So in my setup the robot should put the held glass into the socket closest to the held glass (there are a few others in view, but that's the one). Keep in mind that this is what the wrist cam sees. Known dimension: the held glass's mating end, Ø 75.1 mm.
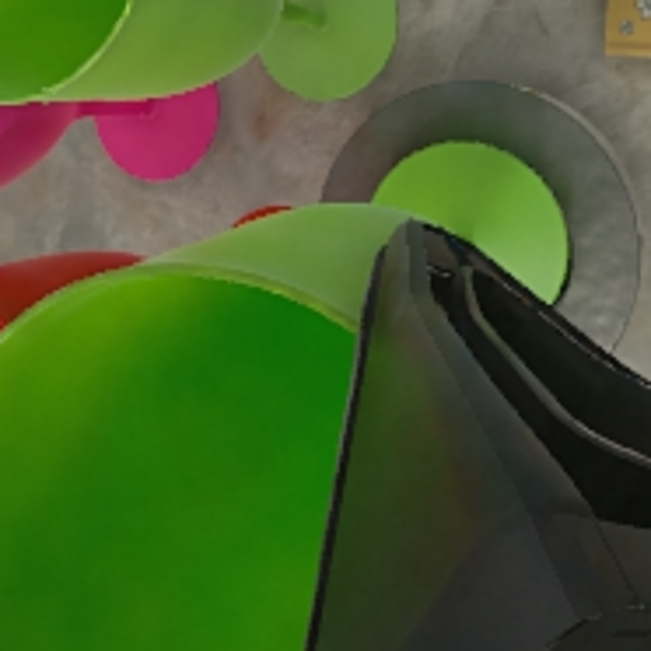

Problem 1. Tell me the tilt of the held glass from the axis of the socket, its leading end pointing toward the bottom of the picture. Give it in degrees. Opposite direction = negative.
-4.1

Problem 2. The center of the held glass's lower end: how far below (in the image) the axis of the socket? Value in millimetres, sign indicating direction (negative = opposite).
-4

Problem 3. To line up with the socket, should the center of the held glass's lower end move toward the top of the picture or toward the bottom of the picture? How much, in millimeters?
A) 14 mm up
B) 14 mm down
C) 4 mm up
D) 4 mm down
D
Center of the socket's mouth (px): (467, 248)
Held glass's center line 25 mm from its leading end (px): (448, 264)
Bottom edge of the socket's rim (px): (467, 355)
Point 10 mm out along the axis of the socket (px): (459, 253)
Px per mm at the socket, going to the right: 2.5

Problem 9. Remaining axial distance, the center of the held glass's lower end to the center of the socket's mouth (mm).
Unclear from this far: probably 0 to 21 mm. A closer look would help.
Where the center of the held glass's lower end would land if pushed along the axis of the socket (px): (472, 237)
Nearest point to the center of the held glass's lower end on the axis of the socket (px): (457, 255)
